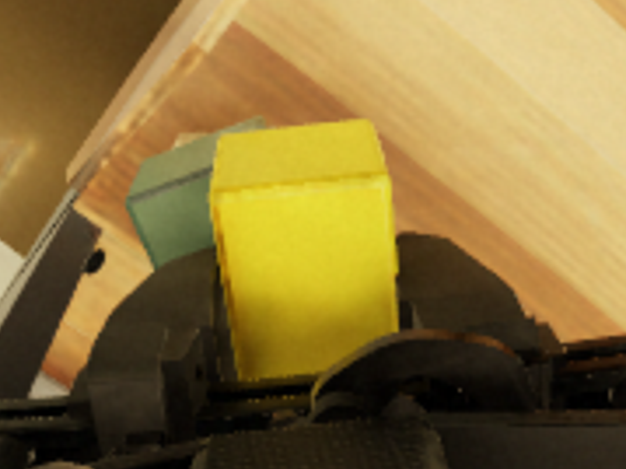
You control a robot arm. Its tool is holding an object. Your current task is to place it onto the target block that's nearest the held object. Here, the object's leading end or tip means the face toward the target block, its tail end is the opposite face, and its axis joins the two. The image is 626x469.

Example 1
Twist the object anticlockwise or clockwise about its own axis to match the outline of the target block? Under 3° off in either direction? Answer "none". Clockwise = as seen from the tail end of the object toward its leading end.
Anticlockwise

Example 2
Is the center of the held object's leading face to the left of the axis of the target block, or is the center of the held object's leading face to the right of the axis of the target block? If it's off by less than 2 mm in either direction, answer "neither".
Right

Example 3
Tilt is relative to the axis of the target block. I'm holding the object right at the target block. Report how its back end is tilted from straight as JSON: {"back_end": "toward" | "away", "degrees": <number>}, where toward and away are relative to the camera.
{"back_end": "away", "degrees": 4}

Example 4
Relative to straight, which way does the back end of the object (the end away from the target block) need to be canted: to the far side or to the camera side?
Camera side

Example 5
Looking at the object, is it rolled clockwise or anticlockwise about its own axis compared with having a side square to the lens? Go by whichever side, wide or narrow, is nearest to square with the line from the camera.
Anticlockwise

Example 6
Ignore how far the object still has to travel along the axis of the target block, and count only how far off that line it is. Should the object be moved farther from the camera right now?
No
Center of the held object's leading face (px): x=313, y=275
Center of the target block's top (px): x=219, y=243
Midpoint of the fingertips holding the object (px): x=314, y=291
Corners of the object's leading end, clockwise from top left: x=217, y=133, x=373, y=115, x=396, y=398, x=260, y=412
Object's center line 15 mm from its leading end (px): x=315, y=313
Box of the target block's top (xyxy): [120, 147, 316, 333]
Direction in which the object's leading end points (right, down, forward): [-0.01, -0.40, 0.92]
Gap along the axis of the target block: 3.0 mm
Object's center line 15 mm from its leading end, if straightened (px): x=317, y=307
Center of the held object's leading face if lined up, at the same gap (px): x=218, y=249
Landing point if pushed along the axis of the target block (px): x=312, y=269
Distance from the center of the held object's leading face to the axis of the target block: 18.7 mm
